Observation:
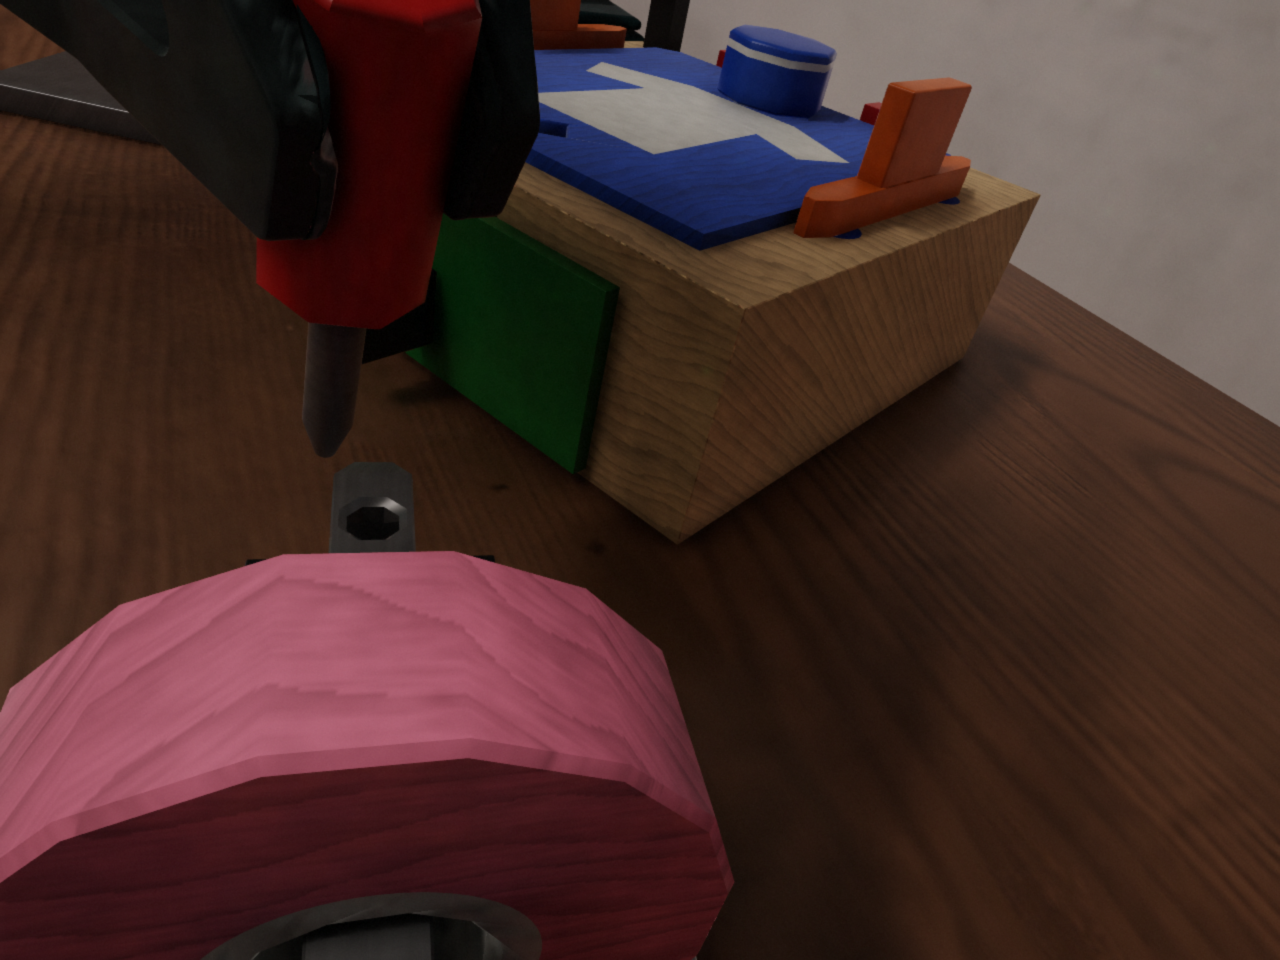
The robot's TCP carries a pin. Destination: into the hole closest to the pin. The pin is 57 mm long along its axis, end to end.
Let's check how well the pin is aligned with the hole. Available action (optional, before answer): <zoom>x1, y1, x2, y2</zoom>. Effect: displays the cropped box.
<zoom>100, 150, 570, 620</zoom>
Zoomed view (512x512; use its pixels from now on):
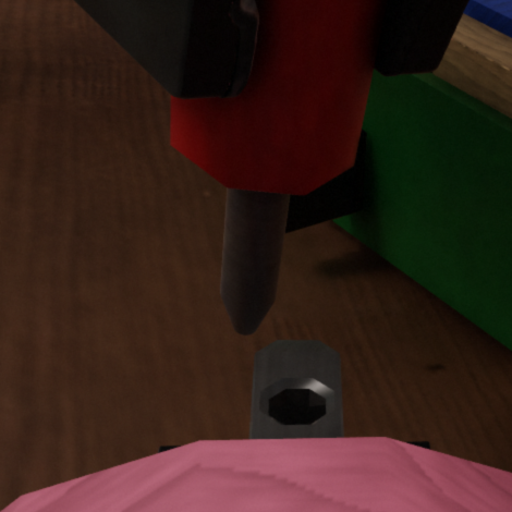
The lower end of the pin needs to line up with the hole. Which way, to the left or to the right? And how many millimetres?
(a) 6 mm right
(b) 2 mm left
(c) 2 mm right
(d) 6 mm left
a
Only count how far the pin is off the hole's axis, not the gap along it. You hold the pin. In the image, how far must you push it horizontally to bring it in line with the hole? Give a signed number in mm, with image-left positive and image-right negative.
-6 mm
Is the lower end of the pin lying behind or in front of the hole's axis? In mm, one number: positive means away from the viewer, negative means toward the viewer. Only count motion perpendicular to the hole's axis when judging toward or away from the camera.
-5
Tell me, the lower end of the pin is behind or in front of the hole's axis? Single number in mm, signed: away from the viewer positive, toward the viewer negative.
-5
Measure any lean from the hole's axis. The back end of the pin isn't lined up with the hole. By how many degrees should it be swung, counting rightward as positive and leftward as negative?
-5°
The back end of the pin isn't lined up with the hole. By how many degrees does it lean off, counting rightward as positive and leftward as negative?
+5°
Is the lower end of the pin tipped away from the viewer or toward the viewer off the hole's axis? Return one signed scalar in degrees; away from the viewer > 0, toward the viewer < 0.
15
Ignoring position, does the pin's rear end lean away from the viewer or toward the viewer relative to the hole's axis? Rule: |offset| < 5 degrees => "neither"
toward
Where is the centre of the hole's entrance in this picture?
(297, 400)
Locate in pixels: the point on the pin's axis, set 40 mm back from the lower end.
(277, 13)
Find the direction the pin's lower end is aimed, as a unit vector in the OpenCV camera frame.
[-0.34, 0.59, 0.73]
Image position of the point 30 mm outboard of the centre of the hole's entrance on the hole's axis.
(297, 189)
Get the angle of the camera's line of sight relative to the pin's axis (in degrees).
38 degrees
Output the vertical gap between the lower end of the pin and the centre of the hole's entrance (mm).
15 mm
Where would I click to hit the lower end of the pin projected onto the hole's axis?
(297, 300)
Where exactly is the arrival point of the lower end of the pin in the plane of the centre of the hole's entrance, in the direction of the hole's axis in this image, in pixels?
(249, 430)
